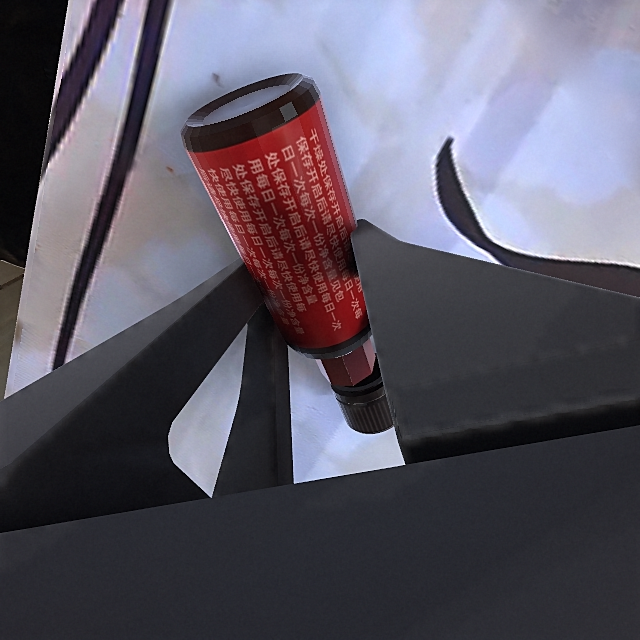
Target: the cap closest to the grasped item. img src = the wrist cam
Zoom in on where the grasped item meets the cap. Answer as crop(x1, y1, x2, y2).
crop(180, 220, 470, 510)
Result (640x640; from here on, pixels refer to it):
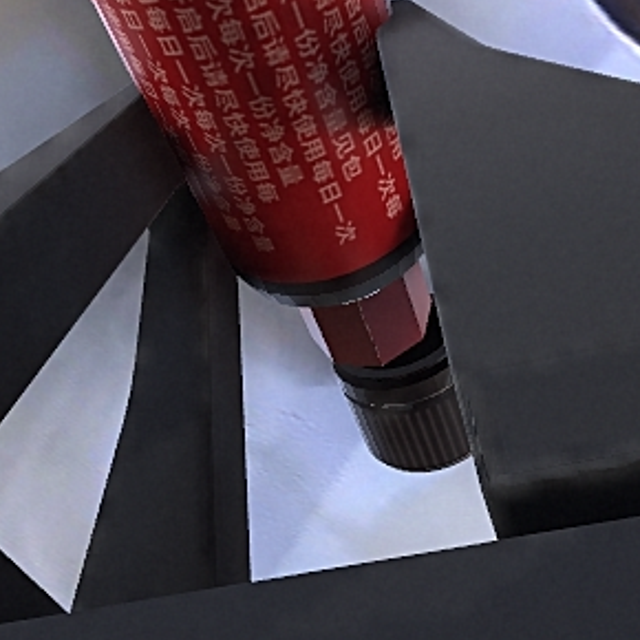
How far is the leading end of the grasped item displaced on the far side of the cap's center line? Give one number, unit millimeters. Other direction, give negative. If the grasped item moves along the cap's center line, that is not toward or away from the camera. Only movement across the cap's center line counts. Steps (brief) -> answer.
Leading end at (371, 319), cap at (399, 333)
Gap along the axis ≈ 7.7 mm
Pushed straight in, it lands at (389, 367)
Its miss has a component of 28.4 px towards the camera
Scale that way ≈ 4.38 px/mm
Offset = 28.4 / 4.38 = 6.5 mm
So: -6.5
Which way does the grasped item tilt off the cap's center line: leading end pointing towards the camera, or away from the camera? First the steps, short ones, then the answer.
If it were straight, the grasped item would be seen about 58° from end-on
It's seen about 44° from end-on
Its tail end leans 58 - 44 = 14° towards the camera, so its leading end points away from the camera
So: away
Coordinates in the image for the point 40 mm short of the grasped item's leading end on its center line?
(265, 48)
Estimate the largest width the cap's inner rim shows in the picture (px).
114 px
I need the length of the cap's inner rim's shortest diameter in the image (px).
63 px
